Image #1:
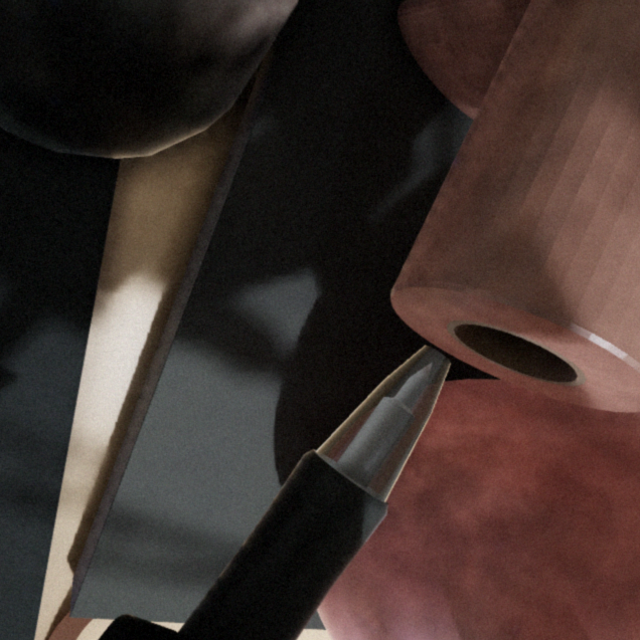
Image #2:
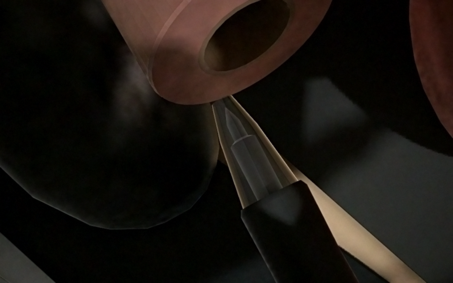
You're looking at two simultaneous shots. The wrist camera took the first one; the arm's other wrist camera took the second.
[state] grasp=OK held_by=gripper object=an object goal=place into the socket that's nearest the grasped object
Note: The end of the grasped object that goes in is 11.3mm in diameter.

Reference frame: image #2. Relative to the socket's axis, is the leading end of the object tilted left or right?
Right

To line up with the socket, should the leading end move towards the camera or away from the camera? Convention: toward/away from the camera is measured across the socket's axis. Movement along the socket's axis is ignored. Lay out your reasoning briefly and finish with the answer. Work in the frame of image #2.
Image #2: leading end at (221, 100), socket at (247, 37)
Image #1: leading end at (437, 354), socket at (513, 354)
Let g be the gap along the axis, d the offset away from image #2's camera, and s the offset to the right in image #2
s ≈ -9.0 mm
In image #2 it looks 5.6 mm out along the axis: 0.88 g + 0.48 d + 0.03 s = 5.6
In image #1 it looks -7.6 mm across the axis (right is positive): -0.85 d + 0.52 s = -7.6
Solving: g = 4.8 mm, d = 3.4 mm
=> Towards

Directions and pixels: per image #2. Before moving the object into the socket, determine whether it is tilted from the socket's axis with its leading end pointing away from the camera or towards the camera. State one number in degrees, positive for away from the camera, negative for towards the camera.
-8
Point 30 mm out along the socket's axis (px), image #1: (409, 583)
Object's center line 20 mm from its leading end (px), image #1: (334, 498)
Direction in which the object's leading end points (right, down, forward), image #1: [0.58, -0.81, 0.05]
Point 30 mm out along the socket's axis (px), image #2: (363, 199)
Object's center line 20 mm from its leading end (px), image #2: (279, 213)
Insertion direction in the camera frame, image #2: [-0.50, -0.80, 0.34]
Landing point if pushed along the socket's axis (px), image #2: (207, 78)
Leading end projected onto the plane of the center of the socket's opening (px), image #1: (455, 316)
